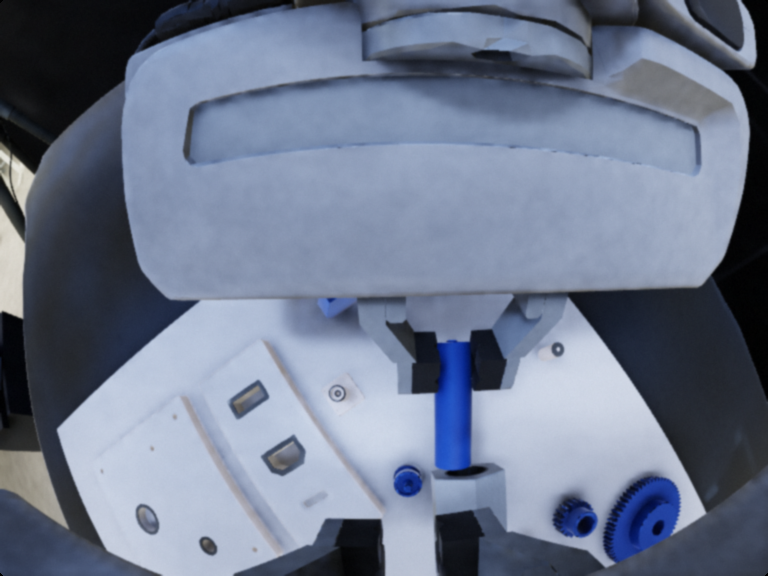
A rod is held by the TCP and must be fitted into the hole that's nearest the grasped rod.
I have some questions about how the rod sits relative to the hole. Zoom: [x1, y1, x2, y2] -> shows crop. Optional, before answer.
[360, 340, 530, 510]
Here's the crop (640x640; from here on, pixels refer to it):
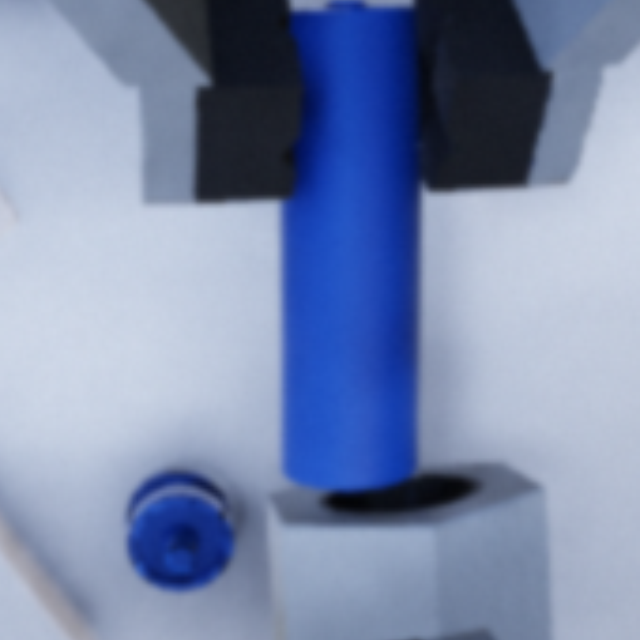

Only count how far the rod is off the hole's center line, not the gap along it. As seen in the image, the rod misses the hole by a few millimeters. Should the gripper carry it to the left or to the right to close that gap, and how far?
To the right, 5 mm

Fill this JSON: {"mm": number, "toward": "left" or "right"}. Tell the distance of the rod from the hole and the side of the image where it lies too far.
{"mm": 5, "toward": "left"}

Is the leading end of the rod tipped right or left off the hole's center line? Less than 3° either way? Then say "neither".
left

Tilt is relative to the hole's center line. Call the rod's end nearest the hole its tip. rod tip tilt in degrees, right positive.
-4.7

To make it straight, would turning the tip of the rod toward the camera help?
Yes

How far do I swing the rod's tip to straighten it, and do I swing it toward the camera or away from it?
8.4°, toward the camera

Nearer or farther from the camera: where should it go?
farther

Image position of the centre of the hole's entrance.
(400, 493)

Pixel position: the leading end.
(348, 471)

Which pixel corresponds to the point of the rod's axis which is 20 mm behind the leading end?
(351, 292)

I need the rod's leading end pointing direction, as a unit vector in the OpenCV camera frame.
[0.01, 0.98, -0.18]

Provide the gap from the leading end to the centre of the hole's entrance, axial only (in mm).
4

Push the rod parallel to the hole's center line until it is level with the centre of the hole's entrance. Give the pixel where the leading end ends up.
(351, 507)
